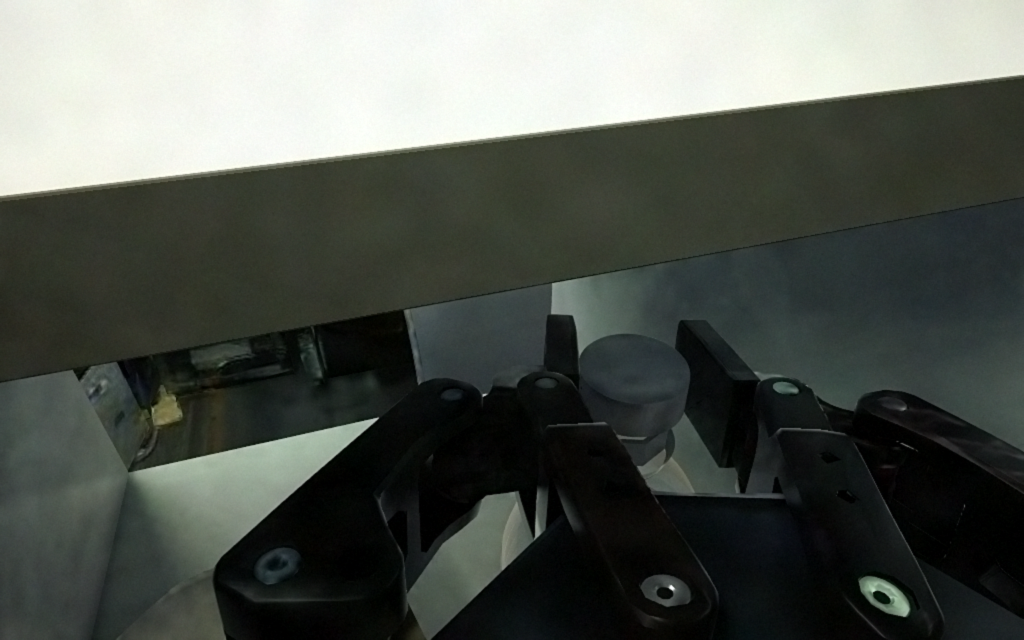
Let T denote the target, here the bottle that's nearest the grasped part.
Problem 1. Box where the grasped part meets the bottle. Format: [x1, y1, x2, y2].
[550, 310, 730, 490]
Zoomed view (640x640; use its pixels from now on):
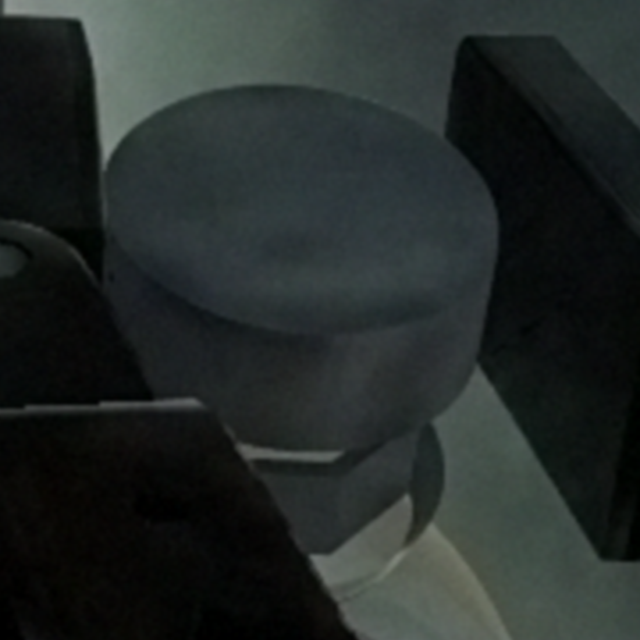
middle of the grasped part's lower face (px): (282, 316)
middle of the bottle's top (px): (265, 366)
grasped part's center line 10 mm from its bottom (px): (296, 209)
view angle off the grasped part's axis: 48°
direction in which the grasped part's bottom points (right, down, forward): [0.01, 0.82, 0.58]
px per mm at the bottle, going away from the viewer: 9.6
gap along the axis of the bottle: 1.3 mm
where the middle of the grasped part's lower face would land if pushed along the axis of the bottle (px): (280, 329)
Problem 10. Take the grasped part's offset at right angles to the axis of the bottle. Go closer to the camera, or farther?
Closer.
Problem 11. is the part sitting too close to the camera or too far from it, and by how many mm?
too far from the camera, 4.1 mm
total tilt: 0°
